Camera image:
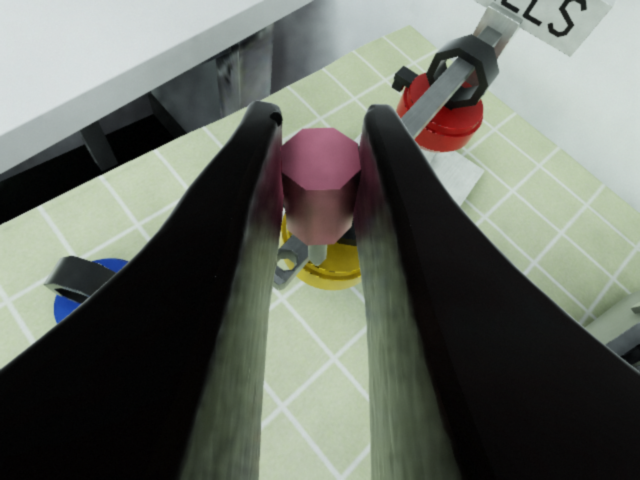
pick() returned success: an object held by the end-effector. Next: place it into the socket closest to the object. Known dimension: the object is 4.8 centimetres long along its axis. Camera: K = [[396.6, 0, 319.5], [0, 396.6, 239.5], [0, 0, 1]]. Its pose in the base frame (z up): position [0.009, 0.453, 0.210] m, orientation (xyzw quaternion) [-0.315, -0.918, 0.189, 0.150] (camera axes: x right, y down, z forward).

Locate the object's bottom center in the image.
[316, 262]
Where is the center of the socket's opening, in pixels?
[286, 260]
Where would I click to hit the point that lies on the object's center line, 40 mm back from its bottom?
[319, 182]
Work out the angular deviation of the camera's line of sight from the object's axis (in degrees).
24°
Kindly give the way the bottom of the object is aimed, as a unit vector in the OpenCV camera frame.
[-0.02, 0.47, 0.88]
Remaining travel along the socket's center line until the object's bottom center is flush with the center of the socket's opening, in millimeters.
10.5 mm
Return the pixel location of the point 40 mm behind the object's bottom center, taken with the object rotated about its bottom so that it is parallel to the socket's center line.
[345, 187]
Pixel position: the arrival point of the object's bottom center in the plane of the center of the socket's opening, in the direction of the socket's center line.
[311, 275]
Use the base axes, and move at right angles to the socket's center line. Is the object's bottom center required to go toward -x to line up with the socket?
No
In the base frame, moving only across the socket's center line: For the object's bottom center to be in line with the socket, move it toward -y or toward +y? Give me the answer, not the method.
-y
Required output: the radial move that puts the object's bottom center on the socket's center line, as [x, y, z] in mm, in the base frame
[3.2, -9.0, 0.0]
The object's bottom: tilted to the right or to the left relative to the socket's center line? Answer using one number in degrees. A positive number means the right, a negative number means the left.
8
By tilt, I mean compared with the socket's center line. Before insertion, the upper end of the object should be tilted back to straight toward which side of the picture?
Right
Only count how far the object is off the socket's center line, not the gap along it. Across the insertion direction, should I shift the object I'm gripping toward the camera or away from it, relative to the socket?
I should shift it away from the camera.
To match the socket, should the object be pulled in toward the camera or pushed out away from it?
Pushed out
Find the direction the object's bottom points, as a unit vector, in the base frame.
[-0.09, 0.10, -0.99]
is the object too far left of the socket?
no
